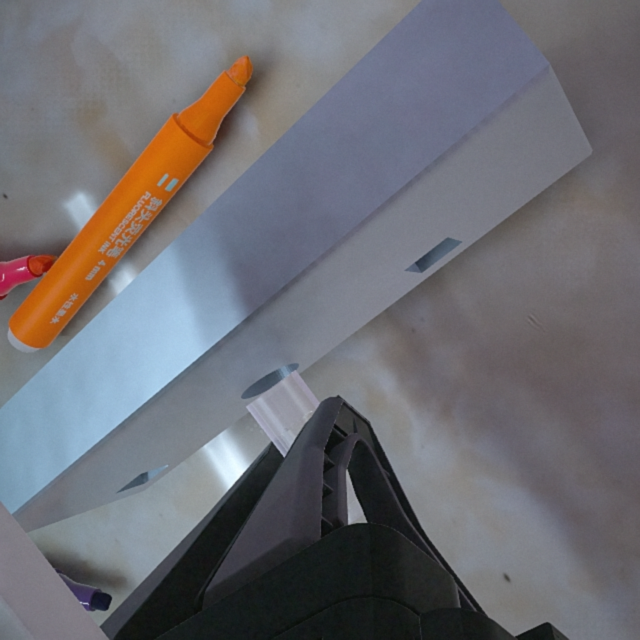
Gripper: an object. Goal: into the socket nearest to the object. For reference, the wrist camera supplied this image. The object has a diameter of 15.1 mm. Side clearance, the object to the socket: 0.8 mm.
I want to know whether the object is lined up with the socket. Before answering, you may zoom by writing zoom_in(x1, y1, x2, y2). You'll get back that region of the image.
zoom_in(150, 320, 400, 570)
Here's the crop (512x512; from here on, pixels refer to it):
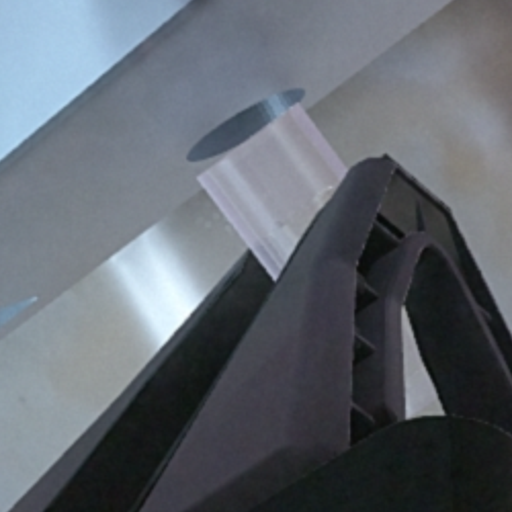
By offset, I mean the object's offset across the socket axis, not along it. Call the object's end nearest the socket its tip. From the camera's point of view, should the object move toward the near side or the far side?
Toward the far side.
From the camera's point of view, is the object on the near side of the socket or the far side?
The near side.
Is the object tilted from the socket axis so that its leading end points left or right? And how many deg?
left, 6°
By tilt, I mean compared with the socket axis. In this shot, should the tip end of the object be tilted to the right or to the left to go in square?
It should be tilted to the right.
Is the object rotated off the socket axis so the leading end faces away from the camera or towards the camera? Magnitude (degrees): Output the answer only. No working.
towards, 12°
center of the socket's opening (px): [246, 125]
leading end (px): [247, 139]
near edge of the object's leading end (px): [248, 139]
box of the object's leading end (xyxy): [196, 102, 297, 177]
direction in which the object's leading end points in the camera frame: [-0.60, -0.80, 0.03]
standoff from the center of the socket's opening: 2.4 mm
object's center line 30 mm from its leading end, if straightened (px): [375, 361]
